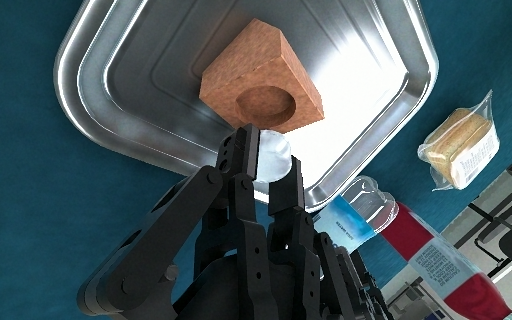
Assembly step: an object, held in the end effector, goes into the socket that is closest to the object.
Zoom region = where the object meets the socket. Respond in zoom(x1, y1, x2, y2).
zoom(180, 50, 320, 190)
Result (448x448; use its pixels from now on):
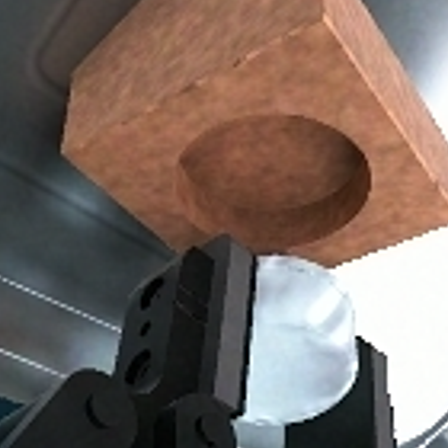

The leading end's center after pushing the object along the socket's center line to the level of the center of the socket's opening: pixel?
(272, 258)

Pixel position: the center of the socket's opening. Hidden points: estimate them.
(271, 187)

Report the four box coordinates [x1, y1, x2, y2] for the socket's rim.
[172, 113, 370, 249]

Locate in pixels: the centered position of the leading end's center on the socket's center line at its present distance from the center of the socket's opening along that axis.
(272, 247)

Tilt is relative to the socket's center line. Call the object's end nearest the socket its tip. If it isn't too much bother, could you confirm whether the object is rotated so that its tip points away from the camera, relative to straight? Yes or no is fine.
Yes

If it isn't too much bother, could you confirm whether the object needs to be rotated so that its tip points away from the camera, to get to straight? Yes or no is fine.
No

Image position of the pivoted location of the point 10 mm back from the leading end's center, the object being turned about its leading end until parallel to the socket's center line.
(273, 357)

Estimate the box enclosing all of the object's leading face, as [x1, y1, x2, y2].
[191, 253, 354, 366]

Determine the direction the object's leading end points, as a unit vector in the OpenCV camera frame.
[0.00, -0.75, 0.66]

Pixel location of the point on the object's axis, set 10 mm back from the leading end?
(274, 351)

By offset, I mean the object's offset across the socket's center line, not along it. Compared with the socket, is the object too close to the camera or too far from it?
Too far

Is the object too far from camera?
Yes

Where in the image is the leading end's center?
(272, 314)

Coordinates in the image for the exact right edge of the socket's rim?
(371, 185)
